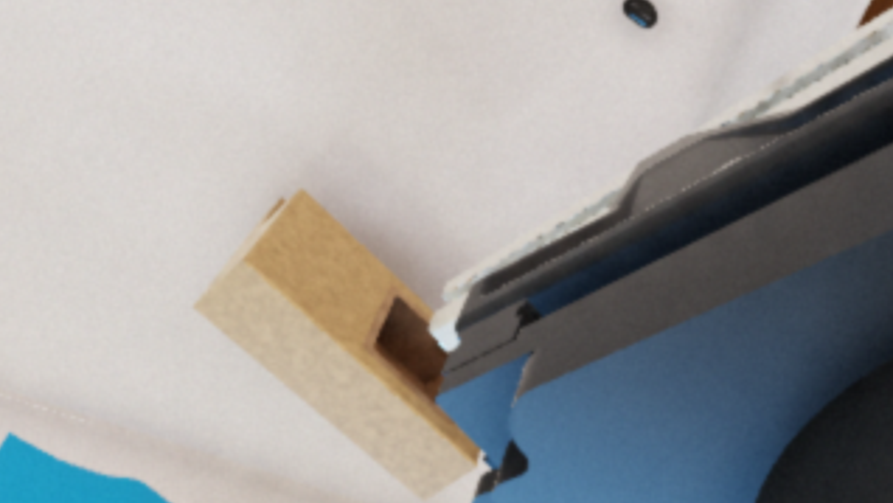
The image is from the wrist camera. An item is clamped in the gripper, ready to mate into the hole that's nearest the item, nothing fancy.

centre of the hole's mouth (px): [421, 352]
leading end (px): [466, 336]
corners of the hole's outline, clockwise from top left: [396, 293], [464, 357], [447, 415], [372, 347]
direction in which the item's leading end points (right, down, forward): [-0.78, 0.45, 0.44]
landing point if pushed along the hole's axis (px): [423, 368]
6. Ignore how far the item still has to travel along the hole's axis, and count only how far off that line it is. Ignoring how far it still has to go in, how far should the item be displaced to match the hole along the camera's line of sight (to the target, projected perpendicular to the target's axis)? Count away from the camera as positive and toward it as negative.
+3.4 mm
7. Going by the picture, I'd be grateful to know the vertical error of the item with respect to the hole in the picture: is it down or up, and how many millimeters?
Down, 3.2 mm
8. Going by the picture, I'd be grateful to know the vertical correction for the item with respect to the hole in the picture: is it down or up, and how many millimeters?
Up, 3.2 mm
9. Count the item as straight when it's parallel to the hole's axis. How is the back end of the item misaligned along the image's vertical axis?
Tilted down
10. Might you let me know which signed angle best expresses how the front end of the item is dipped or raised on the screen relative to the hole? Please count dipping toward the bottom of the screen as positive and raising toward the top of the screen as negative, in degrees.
-6°
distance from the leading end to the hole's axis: 4.7 mm
